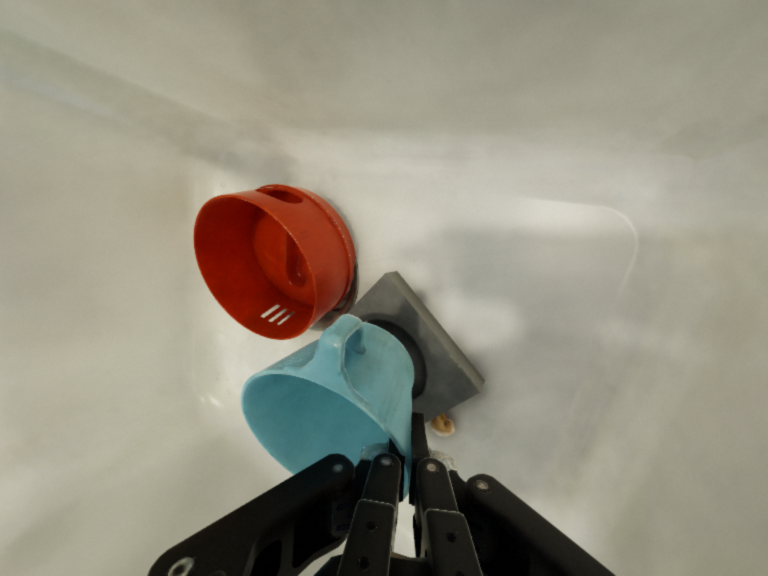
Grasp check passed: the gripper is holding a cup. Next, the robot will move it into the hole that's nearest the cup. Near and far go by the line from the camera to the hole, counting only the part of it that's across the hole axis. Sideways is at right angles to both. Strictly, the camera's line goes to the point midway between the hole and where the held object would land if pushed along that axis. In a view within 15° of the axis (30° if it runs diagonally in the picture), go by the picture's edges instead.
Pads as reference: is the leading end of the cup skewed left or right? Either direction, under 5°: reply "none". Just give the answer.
Right

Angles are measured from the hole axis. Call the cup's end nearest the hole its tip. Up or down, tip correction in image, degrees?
Down 19°

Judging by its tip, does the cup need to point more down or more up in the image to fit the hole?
down

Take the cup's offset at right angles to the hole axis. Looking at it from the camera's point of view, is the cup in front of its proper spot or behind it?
front

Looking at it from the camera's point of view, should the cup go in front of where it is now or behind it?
behind

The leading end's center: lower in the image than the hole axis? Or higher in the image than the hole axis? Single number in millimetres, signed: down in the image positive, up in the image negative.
-9

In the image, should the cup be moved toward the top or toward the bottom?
Bottom

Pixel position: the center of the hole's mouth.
[382, 364]

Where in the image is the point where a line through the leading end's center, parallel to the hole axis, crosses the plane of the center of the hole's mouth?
[382, 350]
